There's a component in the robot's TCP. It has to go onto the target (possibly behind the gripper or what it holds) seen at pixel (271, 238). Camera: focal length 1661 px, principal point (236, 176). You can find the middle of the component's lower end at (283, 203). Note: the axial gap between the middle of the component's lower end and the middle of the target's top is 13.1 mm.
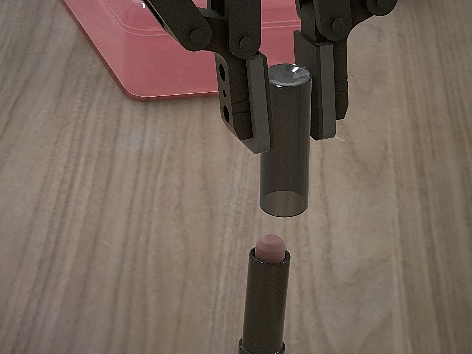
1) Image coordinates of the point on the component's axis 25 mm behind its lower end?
(285, 148)

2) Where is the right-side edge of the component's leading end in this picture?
(308, 204)

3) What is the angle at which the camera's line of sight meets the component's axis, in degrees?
56

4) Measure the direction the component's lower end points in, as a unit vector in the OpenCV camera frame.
[0.00, 0.84, 0.54]

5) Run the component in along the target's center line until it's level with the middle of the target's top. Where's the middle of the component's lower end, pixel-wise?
(281, 233)

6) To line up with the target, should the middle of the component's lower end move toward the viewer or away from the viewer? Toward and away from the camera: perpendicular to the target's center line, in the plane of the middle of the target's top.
Toward

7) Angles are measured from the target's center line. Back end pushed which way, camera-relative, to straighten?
Away from the camera.

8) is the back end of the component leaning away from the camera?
no

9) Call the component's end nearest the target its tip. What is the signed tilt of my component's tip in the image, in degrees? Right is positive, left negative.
3°

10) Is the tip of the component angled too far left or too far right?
Too far right
